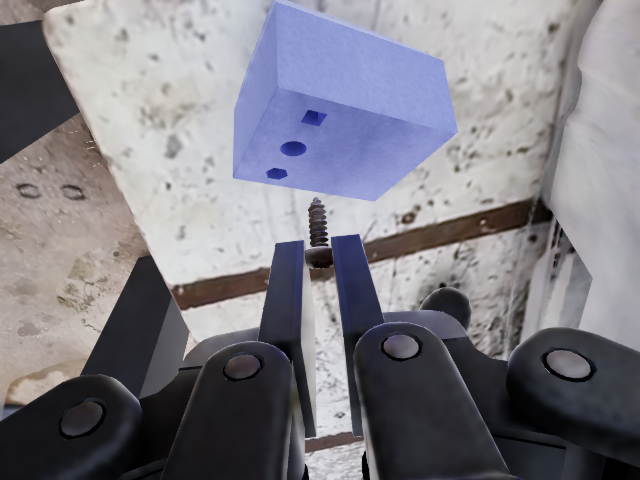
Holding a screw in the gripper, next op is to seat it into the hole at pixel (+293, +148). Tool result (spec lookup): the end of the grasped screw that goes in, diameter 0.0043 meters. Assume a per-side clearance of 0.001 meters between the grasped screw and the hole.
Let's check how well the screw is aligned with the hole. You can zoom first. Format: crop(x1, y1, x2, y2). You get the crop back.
crop(200, 60, 420, 280)
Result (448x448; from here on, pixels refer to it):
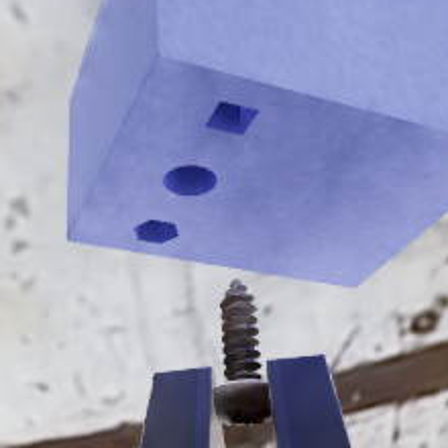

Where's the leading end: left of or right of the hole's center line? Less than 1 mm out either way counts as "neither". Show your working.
Leading end at (235, 281), hole at (190, 181)
Gap along the axis ≈ 12.9 mm
Pushed straight in, it lands at (230, 187)
Its miss has a component of 39.9 px right
Scale that way ≈ 8.27 px/mm
Offset = 39.9 / 8.27 = 4.8 mm
=> right

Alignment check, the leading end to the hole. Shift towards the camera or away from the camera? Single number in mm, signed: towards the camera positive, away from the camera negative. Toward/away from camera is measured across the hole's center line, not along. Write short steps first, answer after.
Leading end at (235, 281), hole at (190, 181)
Gap along the axis ≈ 12.9 mm
Pushed straight in, it lands at (230, 187)
Its miss has a component of 7.7 px away from the camera
Scale that way ≈ 4.69 px/mm
Offset = 7.7 / 4.69 = 1.6 mm
=> 1.6

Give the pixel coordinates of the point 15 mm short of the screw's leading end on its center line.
(243, 402)

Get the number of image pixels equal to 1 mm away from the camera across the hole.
4.8

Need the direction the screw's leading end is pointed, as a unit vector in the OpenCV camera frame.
[-0.06, -0.92, 0.38]
